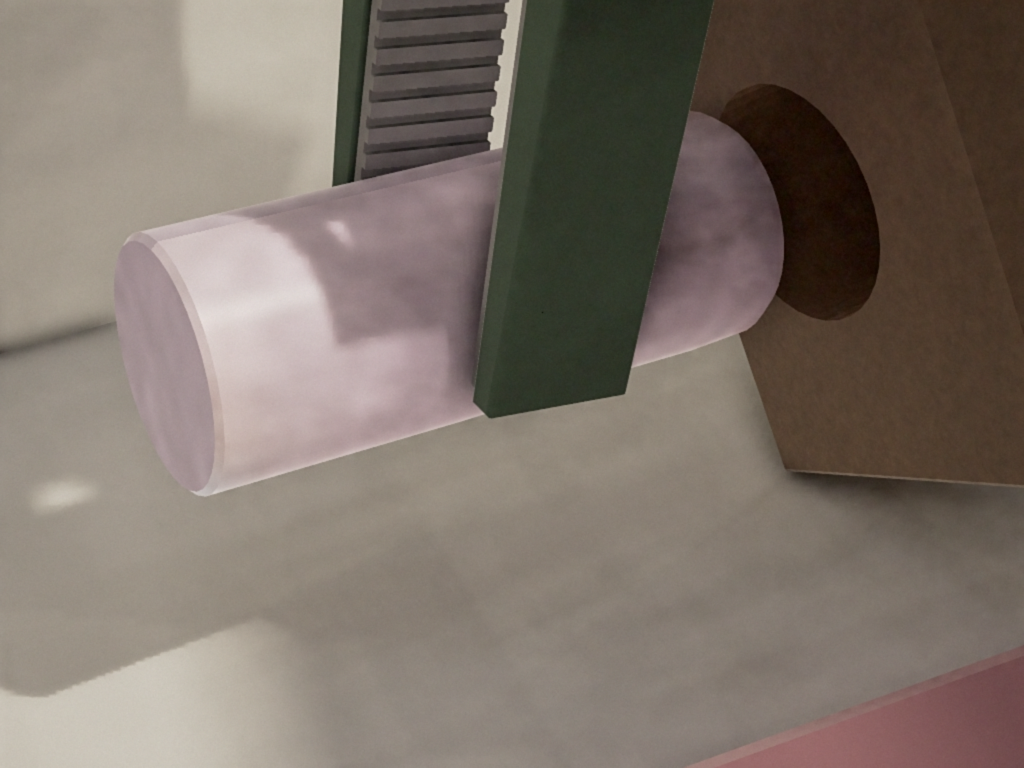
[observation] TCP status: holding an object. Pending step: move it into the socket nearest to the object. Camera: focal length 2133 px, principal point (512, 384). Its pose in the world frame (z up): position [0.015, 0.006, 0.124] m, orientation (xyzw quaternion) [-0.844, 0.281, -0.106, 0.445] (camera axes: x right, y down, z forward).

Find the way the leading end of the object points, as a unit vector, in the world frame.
[0.99, -0.08, -0.11]

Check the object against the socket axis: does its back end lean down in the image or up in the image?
Up

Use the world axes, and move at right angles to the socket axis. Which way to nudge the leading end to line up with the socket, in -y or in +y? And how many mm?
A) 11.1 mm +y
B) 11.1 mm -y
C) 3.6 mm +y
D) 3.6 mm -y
B

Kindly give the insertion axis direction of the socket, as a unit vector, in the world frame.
[1.00, 0.00, 0.00]

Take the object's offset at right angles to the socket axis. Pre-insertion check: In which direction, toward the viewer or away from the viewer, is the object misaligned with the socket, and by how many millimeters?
Away from the viewer, 12.3 mm

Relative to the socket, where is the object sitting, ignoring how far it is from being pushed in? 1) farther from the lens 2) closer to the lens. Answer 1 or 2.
1

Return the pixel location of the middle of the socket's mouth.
(793, 203)

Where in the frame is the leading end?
(723, 219)

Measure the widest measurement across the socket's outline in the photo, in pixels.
251 px

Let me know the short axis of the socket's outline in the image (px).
143 px

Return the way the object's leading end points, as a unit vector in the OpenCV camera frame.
[0.86, -0.25, 0.44]

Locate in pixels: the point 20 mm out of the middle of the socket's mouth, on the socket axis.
(692, 249)

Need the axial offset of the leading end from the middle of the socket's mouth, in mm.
5.1 mm

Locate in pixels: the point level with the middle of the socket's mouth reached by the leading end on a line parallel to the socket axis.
(747, 208)
